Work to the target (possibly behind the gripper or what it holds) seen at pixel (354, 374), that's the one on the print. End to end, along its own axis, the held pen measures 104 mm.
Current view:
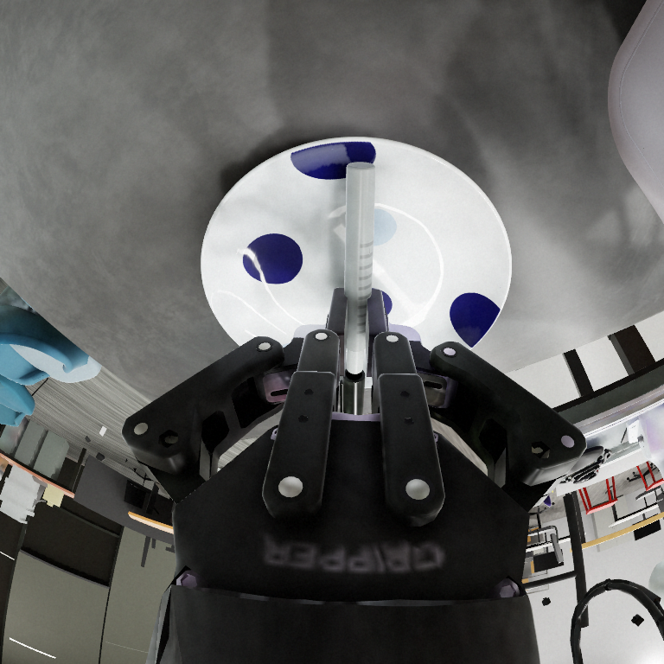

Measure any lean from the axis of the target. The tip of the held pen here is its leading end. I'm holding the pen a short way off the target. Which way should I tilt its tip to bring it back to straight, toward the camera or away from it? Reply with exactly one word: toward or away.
toward
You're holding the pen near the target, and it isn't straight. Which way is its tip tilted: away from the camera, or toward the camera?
away
